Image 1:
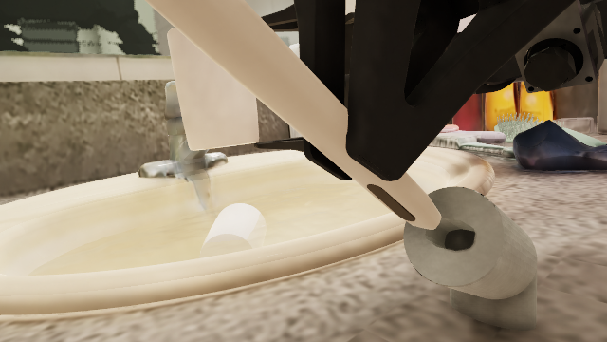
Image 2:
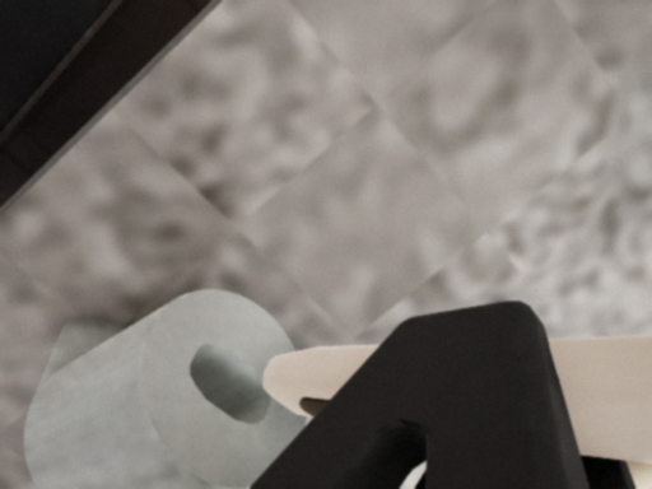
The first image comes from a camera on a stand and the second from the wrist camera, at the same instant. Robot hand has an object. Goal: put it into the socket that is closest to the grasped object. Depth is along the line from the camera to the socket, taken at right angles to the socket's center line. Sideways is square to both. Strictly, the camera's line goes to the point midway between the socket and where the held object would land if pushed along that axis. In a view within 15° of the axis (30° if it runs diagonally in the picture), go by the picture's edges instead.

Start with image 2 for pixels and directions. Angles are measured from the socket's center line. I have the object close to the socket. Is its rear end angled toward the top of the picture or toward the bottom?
Bottom
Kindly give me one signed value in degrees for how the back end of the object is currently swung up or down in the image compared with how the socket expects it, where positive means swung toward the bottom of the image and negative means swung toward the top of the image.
+14.8°
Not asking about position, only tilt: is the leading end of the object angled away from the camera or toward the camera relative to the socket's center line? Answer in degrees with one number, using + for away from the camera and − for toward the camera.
5.0
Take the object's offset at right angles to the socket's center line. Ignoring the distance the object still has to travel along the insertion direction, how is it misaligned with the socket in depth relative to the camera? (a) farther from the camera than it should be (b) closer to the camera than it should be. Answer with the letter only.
a
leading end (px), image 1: [430, 224]
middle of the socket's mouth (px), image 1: [449, 234]
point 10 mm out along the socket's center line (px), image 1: [434, 225]
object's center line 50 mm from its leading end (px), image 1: [306, 108]
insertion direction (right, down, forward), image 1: [0.66, 0.33, 0.67]
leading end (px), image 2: [274, 384]
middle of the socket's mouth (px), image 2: [231, 384]
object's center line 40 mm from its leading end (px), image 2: [547, 395]
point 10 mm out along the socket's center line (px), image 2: [276, 364]
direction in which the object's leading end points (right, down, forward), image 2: [-0.69, 0.11, 0.72]
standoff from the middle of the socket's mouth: 7.1 mm
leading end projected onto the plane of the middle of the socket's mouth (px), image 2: [242, 397]
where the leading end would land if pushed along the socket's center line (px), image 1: [441, 230]
